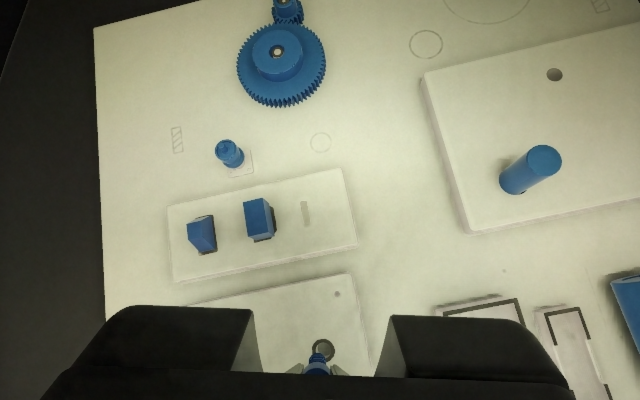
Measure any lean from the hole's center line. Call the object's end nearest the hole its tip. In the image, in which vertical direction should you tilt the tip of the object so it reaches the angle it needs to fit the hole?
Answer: Down
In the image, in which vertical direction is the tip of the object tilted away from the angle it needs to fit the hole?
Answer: Up
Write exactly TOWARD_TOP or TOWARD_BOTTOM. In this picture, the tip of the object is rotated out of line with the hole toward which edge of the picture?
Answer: TOWARD_TOP
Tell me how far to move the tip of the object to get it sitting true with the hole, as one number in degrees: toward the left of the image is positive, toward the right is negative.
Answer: -6°
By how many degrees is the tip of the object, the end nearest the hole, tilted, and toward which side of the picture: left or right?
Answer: 6° to the left
